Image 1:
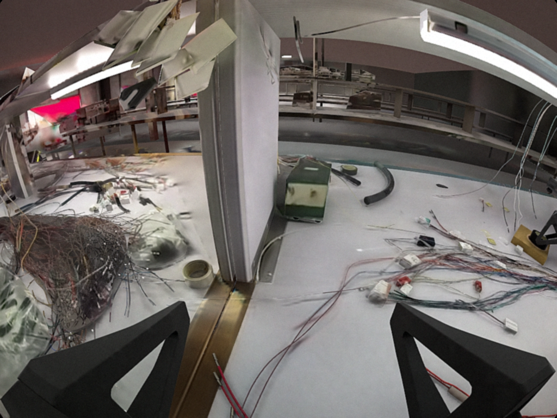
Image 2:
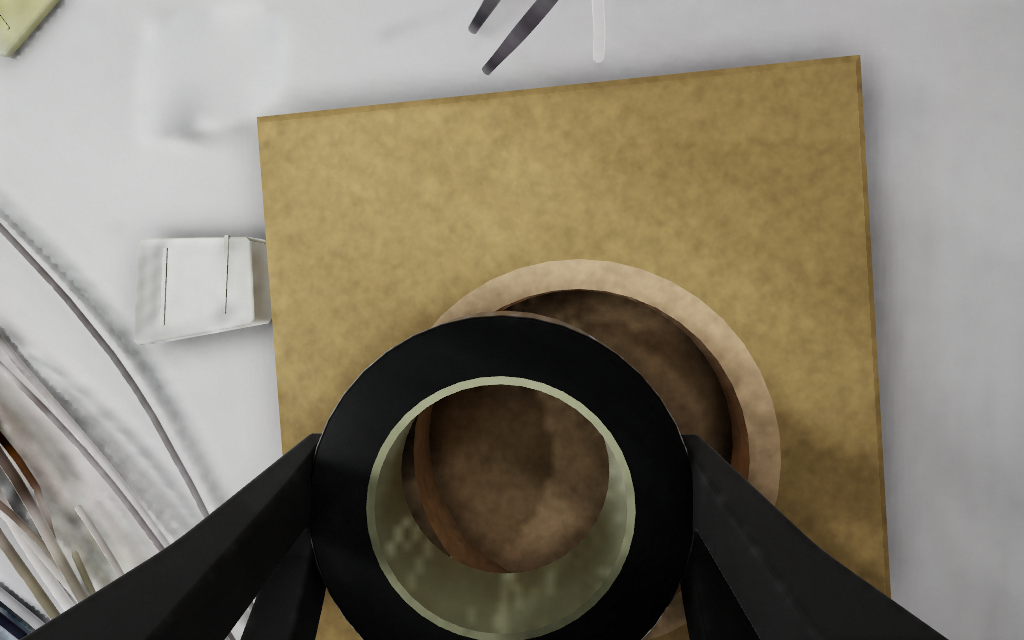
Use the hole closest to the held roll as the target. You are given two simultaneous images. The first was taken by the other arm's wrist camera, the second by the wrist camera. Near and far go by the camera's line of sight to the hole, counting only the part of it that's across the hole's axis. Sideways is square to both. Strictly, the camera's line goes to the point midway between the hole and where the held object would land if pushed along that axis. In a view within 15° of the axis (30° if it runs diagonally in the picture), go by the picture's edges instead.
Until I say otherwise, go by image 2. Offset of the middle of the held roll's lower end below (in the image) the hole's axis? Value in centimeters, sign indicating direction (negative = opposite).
0.24
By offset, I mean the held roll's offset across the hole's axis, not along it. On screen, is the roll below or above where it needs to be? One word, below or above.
below
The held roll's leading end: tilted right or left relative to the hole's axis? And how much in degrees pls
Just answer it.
left, 5 degrees
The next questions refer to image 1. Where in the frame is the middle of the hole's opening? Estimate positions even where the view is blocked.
(537, 242)
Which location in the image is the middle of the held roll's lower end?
(537, 243)
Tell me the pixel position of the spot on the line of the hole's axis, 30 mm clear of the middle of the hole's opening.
(542, 231)
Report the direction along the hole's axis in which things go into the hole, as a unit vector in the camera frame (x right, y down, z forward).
[0.00, 0.87, 0.49]
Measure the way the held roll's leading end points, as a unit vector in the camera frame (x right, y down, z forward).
[-0.08, 0.87, 0.48]
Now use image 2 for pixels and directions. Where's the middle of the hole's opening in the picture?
(577, 456)
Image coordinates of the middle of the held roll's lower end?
(505, 470)
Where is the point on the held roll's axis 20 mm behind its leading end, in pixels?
(500, 508)
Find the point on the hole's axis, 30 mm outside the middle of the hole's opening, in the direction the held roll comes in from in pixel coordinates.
(576, 508)
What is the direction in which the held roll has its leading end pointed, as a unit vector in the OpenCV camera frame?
[0.02, -0.05, 1.00]
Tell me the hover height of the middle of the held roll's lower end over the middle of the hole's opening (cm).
0.23 cm
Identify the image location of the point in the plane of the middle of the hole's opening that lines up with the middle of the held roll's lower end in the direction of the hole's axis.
(506, 467)
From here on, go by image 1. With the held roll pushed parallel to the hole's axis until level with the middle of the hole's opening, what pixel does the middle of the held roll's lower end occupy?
(537, 244)
